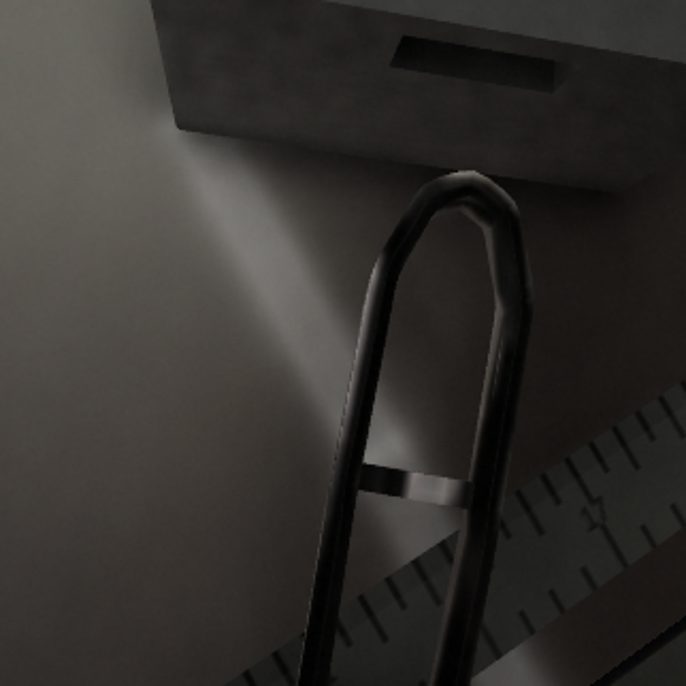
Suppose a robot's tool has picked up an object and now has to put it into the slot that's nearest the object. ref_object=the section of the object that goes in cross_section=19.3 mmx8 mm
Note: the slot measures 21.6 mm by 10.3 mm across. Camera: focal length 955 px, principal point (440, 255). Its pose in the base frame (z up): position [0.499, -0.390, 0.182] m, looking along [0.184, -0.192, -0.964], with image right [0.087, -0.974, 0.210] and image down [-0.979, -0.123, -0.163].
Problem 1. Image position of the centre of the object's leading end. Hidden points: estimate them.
(470, 180)
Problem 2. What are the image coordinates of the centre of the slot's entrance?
(482, 65)
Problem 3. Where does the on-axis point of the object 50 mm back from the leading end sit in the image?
(385, 601)
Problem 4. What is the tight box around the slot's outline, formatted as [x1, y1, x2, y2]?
[388, 34, 580, 93]
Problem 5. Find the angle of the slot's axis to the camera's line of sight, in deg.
68 degrees
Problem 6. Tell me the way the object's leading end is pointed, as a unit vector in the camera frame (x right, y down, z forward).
[0.20, -0.96, 0.21]
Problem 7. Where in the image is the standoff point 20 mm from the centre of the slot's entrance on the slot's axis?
(468, 225)
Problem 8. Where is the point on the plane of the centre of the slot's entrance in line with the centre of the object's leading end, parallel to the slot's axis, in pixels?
(479, 74)
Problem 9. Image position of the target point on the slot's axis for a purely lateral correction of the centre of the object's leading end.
(473, 174)
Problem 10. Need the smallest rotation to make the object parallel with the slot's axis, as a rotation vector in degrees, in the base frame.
[0, 0, 7]
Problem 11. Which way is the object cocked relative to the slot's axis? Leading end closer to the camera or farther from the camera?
farther
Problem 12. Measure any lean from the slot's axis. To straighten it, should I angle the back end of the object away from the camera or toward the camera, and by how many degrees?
Away from the camera, 2 degrees
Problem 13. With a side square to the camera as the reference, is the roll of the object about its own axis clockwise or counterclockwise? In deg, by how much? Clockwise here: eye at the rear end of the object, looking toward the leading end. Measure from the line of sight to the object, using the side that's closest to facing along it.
clockwise, 6 degrees
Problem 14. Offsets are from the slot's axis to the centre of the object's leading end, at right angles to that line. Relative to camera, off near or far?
Far
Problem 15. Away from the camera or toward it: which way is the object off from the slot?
away
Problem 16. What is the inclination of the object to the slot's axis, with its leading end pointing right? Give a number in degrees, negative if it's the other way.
+6
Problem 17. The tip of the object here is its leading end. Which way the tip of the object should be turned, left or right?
It should be turned to the left.
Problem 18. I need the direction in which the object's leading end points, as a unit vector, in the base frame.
[0.99, -0.11, -0.01]
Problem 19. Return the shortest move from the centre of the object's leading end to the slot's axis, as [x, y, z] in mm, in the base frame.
[0.0, 0.4, 2.9]
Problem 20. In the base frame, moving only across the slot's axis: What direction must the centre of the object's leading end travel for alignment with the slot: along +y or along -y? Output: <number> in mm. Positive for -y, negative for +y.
-0.4
